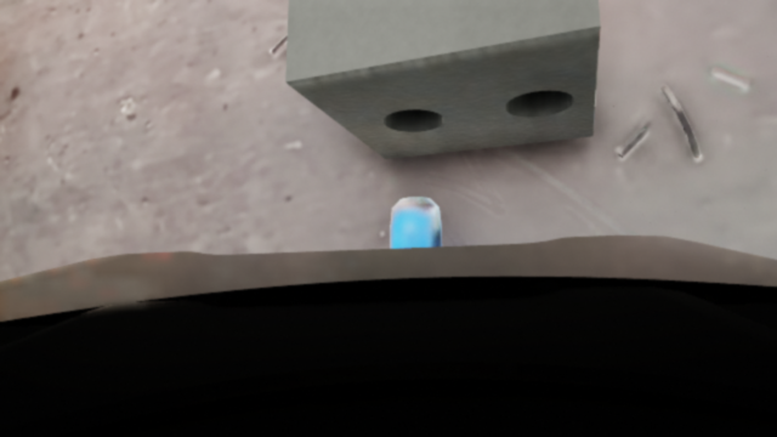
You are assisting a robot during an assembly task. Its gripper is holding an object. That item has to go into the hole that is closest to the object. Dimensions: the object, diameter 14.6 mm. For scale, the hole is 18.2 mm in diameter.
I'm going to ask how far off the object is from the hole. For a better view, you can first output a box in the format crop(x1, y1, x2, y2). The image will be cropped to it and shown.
crop(310, 90, 500, 280)
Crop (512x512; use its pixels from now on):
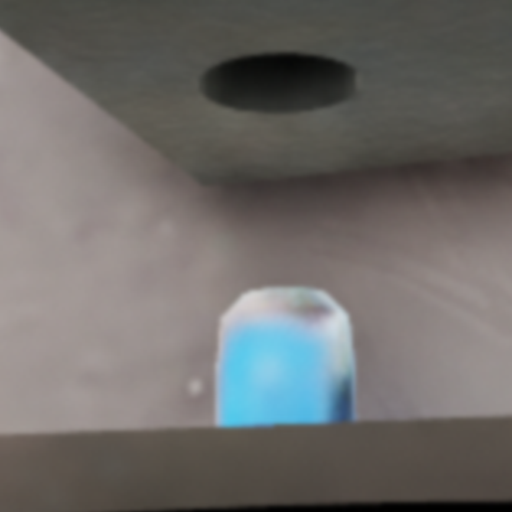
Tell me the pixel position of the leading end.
(284,290)
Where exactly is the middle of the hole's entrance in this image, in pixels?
(279,84)
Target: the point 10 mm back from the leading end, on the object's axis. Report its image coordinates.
(285,383)
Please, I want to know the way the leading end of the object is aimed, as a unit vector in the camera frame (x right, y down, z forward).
[0.00, -0.99, 0.16]
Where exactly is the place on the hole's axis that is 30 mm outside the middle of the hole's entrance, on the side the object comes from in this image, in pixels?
(282,351)
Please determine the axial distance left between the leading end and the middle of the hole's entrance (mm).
23.9 mm
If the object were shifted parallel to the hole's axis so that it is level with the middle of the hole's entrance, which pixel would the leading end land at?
(282,77)
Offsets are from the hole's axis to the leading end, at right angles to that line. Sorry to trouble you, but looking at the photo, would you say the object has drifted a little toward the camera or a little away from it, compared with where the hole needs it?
toward
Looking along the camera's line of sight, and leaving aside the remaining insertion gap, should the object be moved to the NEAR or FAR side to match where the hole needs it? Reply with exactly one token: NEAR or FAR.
FAR
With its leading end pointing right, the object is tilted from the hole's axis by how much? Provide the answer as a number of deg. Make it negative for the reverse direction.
0
